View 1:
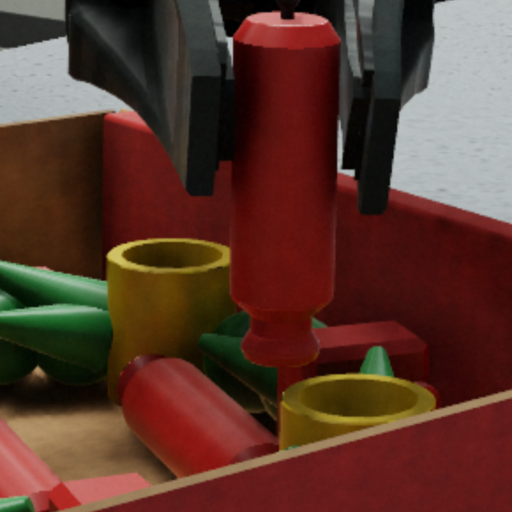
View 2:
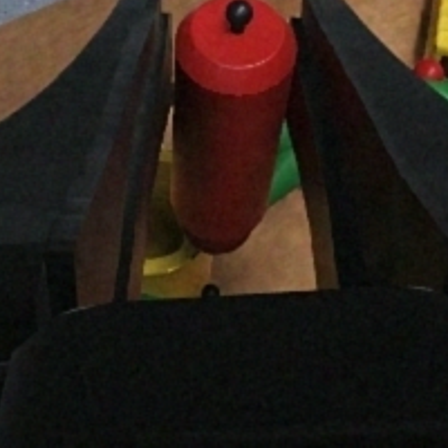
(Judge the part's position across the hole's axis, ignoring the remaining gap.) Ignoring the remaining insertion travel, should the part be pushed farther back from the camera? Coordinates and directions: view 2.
Yes.
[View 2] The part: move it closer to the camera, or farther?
Farther
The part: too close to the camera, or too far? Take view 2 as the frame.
Too close
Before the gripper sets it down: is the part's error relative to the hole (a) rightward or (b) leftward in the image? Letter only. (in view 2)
a
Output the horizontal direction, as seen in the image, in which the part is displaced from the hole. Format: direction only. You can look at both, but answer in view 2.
right
